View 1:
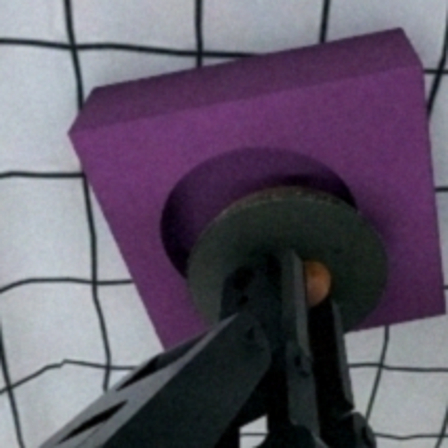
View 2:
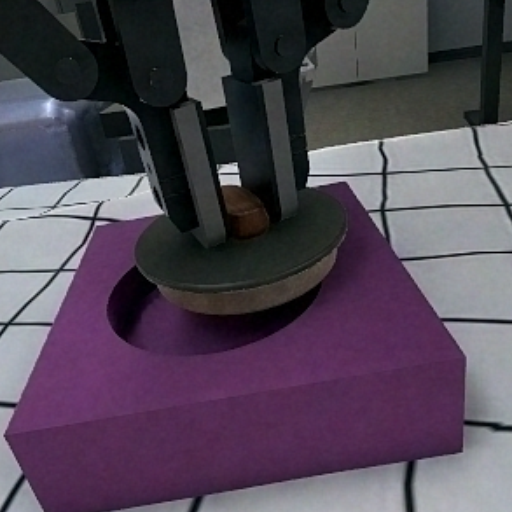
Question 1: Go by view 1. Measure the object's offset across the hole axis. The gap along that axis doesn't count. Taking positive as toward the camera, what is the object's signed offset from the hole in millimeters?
-8.4 mm

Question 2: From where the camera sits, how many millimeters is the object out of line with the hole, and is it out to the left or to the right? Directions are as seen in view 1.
7.9 mm, to the right

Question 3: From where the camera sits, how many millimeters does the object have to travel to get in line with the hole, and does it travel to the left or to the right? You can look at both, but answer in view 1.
7.9 mm, to the left

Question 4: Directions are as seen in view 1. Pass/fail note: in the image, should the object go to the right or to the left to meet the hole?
To the left
